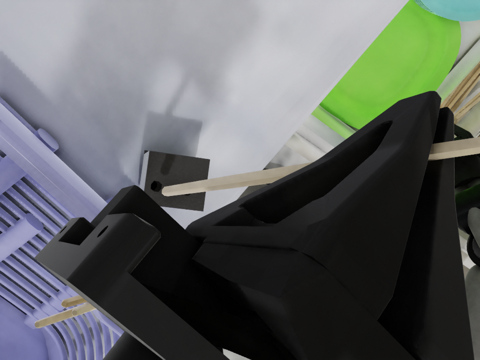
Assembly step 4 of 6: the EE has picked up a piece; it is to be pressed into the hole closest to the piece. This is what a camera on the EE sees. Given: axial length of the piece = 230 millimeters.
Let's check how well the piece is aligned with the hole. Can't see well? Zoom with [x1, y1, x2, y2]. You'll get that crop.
[130, 140, 230, 240]
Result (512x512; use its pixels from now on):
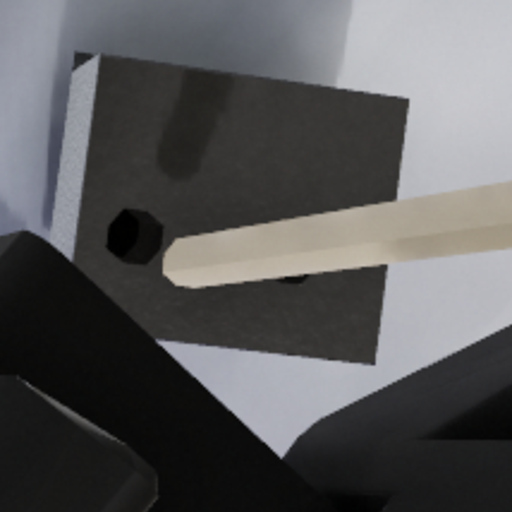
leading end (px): (182, 263)
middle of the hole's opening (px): (135, 236)
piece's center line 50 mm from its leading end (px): (339, 240)
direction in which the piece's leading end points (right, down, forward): [-0.47, 0.07, 0.88]
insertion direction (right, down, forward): [-0.25, -0.01, 0.97]
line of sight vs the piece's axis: 19°
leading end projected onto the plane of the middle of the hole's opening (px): (167, 258)
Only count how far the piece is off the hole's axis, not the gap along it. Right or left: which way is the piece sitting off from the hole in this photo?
right
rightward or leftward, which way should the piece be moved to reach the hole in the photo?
leftward
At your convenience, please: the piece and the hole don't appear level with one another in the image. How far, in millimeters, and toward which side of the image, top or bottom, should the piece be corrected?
Toward the top, 2.9 mm
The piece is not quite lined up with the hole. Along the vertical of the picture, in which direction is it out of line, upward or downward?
Downward
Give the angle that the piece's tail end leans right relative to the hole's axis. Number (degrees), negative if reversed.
+13
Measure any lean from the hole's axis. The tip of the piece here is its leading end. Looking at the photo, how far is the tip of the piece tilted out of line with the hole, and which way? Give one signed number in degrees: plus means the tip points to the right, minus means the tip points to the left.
-13°
